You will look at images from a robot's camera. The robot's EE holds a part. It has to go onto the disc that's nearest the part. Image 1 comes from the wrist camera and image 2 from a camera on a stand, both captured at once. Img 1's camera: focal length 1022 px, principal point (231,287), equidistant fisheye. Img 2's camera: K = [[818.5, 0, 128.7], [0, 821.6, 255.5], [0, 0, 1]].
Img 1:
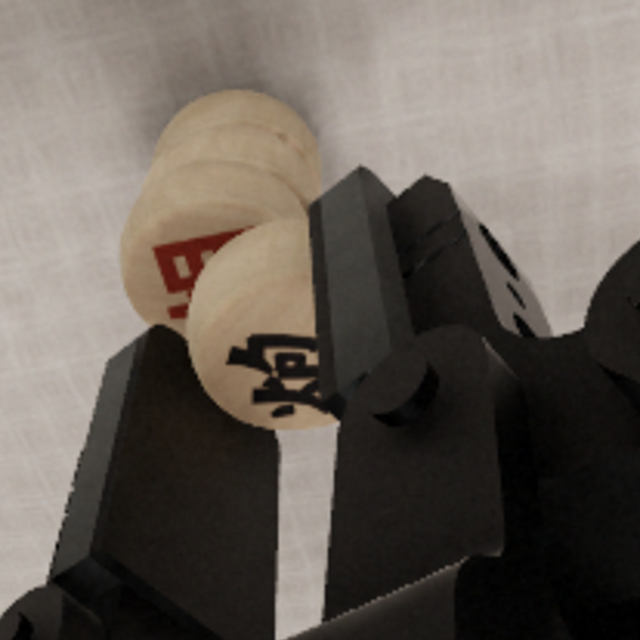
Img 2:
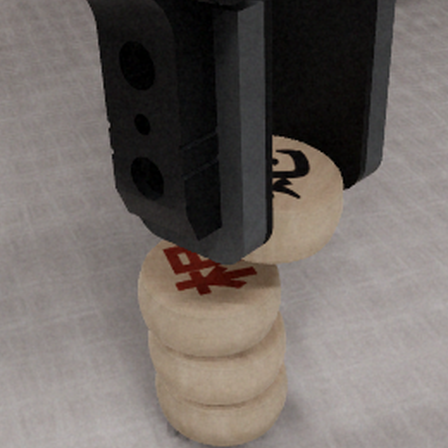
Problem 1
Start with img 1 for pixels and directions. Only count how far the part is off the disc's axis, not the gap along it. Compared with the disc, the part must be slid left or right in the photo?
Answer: Left

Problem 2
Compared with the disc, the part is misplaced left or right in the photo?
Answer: Right

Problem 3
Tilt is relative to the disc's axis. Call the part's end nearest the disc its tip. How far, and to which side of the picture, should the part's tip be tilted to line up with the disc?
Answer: 4° to the right

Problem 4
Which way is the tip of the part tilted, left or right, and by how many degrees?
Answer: Left, 4 degrees
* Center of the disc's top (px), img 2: (209,265)
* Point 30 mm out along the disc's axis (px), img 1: (212,466)
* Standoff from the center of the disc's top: 6 mm
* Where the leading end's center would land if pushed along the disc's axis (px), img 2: (259,253)
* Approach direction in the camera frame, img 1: [0.00, -0.61, 0.79]
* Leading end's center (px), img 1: (292,297)
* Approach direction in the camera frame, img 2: [0.04, 0.78, 0.62]
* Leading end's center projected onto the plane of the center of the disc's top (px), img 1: (290,265)
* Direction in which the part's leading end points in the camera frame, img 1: [-0.07, -0.61, 0.79]

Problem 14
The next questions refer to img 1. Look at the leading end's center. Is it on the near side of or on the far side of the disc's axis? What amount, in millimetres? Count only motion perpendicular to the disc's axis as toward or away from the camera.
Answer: Near side, 2 mm
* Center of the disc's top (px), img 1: (216,282)
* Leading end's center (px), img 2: (261,223)
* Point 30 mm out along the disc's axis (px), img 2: (213,106)
